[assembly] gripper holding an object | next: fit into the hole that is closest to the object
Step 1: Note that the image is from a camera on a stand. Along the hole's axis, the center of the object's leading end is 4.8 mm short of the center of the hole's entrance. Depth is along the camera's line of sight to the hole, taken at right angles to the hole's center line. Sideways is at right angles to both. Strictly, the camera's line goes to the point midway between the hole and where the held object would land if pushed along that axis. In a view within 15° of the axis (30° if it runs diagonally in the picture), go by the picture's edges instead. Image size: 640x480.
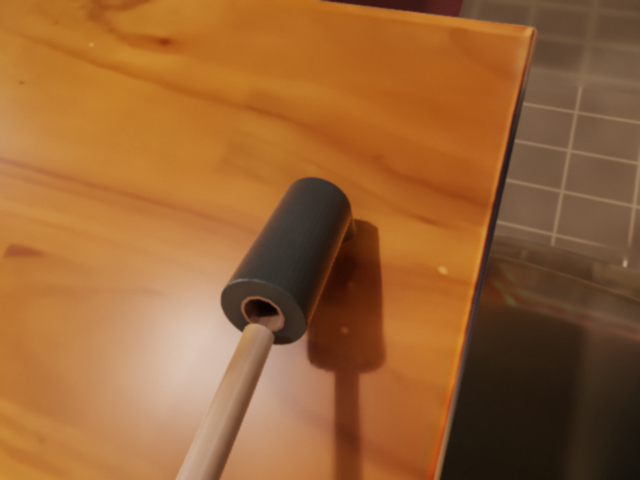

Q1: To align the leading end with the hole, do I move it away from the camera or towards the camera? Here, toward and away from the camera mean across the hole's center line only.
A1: towards
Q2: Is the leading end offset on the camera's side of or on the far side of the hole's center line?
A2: far side
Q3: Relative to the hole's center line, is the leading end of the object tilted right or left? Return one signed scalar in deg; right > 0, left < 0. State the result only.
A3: -3
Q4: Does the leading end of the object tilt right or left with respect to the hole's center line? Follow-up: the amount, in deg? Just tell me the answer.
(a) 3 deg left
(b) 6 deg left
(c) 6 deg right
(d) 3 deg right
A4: a
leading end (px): x=260, y=332
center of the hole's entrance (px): x=262, y=314
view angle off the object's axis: 58 deg
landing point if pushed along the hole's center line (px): x=266, y=319
